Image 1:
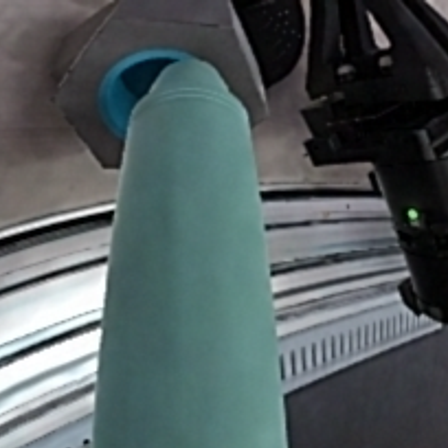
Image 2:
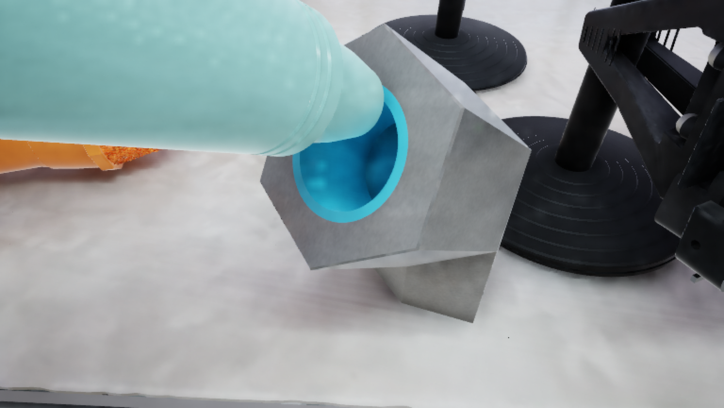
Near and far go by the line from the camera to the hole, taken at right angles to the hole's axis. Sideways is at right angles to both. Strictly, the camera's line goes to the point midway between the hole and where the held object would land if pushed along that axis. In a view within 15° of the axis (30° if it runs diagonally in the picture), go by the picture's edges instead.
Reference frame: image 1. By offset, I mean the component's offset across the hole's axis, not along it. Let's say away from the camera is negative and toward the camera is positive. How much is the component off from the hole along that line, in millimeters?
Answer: +9.4 mm
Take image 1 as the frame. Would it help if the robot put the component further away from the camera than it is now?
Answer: Yes
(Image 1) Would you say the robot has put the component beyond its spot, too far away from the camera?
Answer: No
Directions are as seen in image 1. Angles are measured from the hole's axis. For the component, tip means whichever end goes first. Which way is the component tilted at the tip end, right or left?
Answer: Left
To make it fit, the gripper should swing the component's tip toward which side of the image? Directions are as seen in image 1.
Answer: Right
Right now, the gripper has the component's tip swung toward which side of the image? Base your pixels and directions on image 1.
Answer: Left
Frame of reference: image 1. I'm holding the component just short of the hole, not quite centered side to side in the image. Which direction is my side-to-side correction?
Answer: Leftward.
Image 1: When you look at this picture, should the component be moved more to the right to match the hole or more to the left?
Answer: left
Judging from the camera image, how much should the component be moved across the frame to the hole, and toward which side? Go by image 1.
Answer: 7.4 mm toward the left
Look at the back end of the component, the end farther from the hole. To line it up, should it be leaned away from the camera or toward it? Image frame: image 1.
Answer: Toward it
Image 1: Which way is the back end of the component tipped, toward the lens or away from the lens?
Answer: Away from the lens
